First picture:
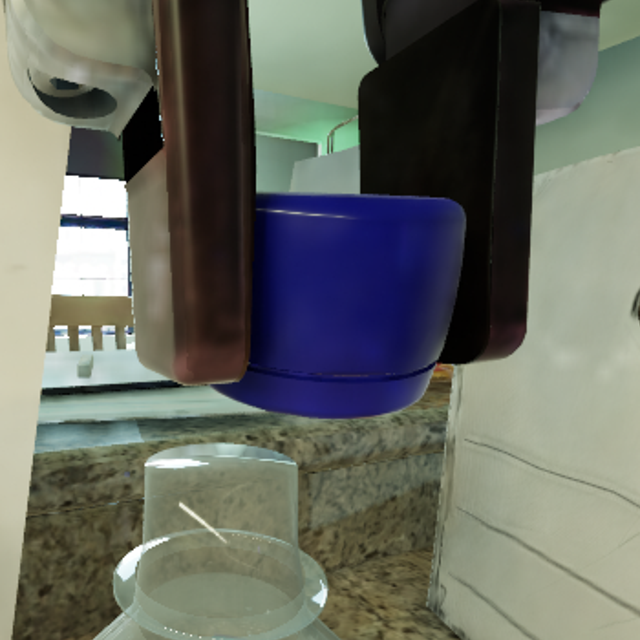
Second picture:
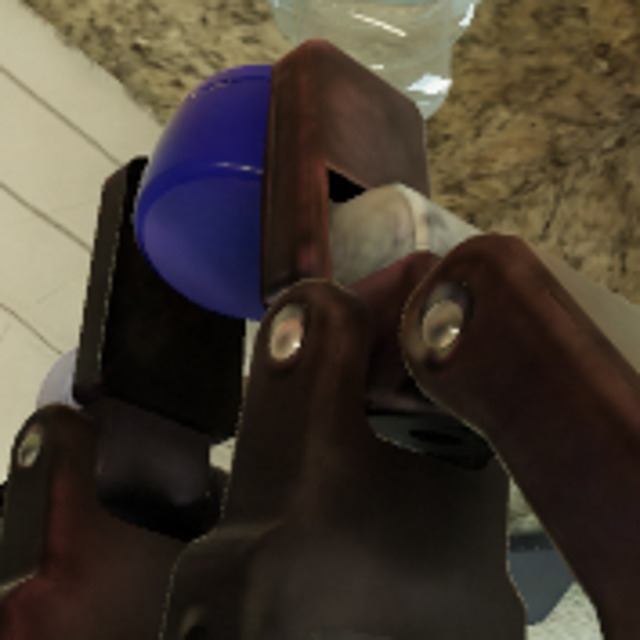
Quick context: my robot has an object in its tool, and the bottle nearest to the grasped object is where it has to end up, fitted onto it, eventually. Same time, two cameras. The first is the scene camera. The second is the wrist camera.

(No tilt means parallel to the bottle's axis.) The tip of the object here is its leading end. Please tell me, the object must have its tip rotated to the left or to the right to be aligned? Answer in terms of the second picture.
To the left.
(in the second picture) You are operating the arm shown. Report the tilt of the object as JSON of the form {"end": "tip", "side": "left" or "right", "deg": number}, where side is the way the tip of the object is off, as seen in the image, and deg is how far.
{"end": "tip", "side": "right", "deg": 7}
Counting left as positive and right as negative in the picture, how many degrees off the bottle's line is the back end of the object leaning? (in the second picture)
7°
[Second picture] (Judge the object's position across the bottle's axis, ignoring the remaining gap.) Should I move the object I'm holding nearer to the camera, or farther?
I should move it farther.
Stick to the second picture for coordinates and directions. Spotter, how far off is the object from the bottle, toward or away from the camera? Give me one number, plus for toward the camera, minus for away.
+3.1 mm
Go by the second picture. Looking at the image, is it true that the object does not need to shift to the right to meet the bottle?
No
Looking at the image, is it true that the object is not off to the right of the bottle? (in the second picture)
Yes
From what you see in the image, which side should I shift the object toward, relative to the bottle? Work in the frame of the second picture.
The right
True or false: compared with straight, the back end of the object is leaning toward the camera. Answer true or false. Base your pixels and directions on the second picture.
true
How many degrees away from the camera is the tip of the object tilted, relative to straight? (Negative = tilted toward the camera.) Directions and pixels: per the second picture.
10°
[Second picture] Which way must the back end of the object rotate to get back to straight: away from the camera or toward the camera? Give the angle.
Away from the camera, 10°
